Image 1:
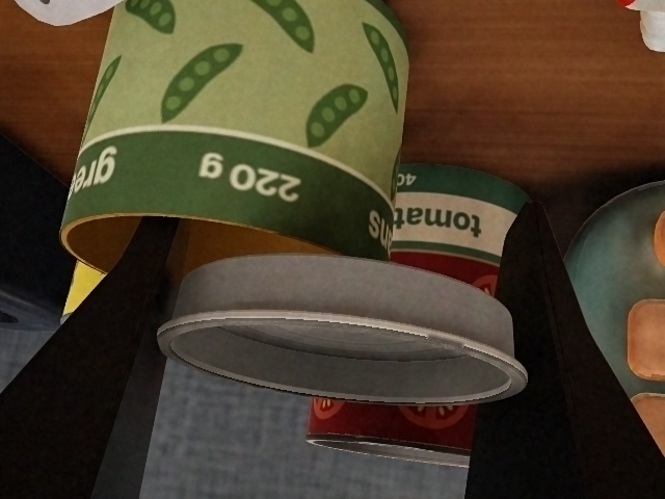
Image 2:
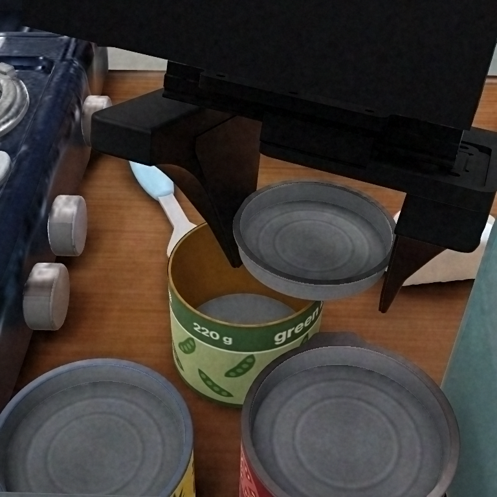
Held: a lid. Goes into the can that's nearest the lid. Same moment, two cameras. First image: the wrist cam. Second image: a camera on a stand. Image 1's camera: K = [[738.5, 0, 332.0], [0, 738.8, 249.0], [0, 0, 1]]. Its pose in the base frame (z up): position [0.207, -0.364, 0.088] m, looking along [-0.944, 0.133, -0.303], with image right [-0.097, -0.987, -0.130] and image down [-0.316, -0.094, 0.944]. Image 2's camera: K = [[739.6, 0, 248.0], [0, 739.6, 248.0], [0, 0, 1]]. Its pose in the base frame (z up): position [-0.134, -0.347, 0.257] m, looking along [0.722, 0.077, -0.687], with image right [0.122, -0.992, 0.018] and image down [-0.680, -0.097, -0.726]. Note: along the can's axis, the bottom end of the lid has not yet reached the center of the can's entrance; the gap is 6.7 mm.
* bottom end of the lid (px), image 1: [344, 311]
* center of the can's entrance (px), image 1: [225, 272]
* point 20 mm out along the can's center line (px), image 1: [207, 374]
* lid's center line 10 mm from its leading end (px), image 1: [338, 366]
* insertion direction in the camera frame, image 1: [0.13, -0.94, 0.30]
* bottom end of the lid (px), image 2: [312, 248]
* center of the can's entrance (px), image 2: [247, 266]
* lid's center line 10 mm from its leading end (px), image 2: [315, 228]
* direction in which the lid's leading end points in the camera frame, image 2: [-0.05, 0.76, 0.65]
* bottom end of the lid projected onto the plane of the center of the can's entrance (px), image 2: [311, 260]
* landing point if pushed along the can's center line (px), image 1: [349, 275]
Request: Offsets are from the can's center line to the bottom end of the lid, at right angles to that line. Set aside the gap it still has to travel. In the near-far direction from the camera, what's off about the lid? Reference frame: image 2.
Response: It's too far from the camera.
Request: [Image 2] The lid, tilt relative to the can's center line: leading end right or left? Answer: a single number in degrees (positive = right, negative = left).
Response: -1
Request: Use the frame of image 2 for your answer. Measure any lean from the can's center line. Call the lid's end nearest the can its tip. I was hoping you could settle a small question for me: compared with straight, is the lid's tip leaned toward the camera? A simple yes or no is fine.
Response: Yes
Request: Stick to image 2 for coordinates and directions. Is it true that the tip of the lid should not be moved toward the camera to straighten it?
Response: Yes
